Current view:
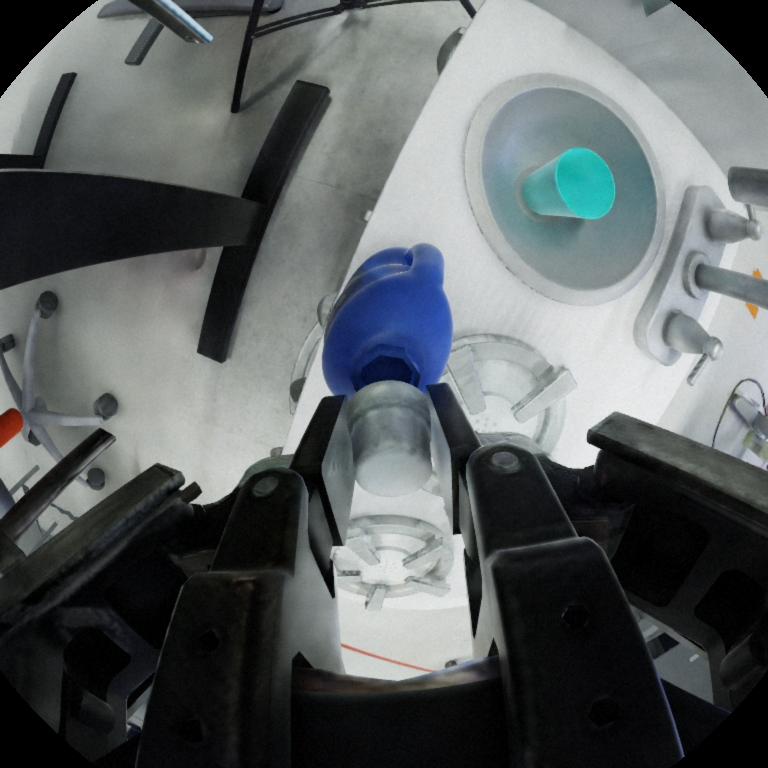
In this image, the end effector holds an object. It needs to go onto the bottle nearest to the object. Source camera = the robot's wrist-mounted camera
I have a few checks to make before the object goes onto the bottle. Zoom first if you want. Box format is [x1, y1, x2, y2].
[270, 270, 500, 500]
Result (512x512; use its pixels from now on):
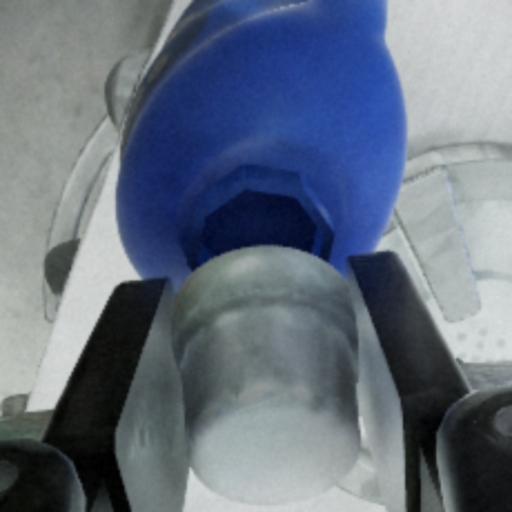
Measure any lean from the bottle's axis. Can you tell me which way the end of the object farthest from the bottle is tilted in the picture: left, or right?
Right
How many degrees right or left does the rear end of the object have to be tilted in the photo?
2° left.
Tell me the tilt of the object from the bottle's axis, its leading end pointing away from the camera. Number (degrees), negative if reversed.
-10
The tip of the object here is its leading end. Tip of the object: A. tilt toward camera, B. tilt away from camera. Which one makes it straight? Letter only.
B
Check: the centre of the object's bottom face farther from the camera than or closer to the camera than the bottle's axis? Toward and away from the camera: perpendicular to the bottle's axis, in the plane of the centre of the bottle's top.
Farther
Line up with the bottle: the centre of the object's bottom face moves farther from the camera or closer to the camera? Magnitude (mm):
Closer, 8.8 mm
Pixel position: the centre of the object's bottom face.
[263, 320]
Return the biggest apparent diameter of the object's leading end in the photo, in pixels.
188 px
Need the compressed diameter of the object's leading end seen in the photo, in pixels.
143 px
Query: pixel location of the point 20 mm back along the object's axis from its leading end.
[273, 434]
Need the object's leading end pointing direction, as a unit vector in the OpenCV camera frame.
[-0.04, -0.56, 0.82]
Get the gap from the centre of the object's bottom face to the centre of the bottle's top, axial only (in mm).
2.9 mm
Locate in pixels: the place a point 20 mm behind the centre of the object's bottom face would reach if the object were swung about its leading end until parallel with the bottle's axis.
[266, 410]
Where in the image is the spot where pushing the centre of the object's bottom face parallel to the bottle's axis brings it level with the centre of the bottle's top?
[263, 309]
